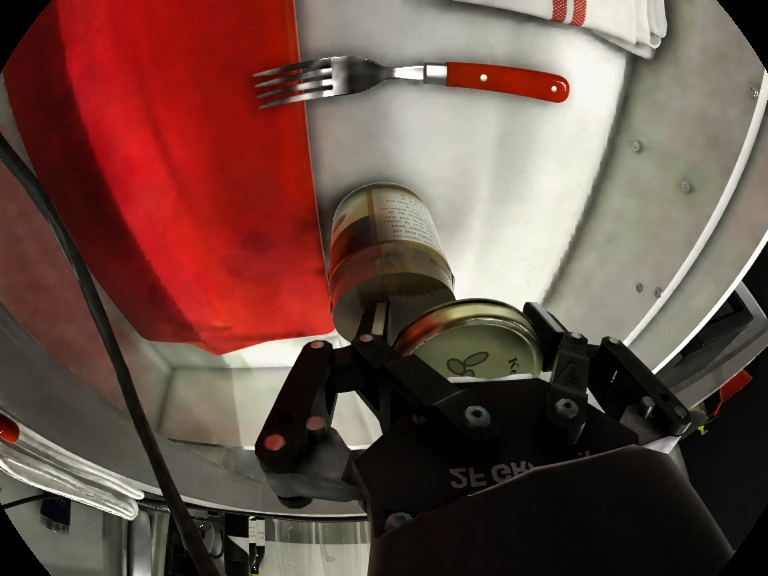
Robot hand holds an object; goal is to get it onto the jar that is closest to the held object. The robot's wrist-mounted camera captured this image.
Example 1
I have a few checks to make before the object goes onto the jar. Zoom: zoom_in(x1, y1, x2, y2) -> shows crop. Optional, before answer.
zoom_in(210, 140, 610, 540)
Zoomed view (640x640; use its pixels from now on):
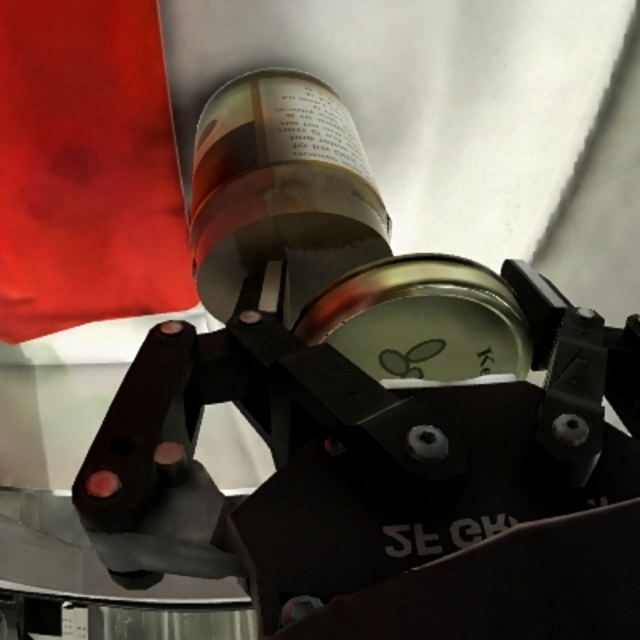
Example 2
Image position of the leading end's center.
(407, 358)
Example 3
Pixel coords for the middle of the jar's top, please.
(296, 284)
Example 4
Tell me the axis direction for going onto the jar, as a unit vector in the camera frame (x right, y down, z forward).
[-0.09, -0.72, 0.68]
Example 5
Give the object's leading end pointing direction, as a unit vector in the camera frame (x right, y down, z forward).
[0.04, -0.49, 0.87]
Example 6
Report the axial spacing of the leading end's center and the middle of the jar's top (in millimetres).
33.6 mm
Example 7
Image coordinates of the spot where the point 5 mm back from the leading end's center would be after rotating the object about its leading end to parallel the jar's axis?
(411, 373)
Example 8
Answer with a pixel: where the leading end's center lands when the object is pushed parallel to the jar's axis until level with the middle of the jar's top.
(383, 272)
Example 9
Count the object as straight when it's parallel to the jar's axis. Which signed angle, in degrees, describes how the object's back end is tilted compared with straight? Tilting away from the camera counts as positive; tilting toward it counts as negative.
-19°
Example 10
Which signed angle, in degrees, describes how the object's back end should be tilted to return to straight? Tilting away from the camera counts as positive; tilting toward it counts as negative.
+19°
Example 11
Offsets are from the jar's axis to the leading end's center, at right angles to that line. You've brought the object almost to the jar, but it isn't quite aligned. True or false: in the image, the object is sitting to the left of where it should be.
False
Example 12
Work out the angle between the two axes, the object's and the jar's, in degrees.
19 deg
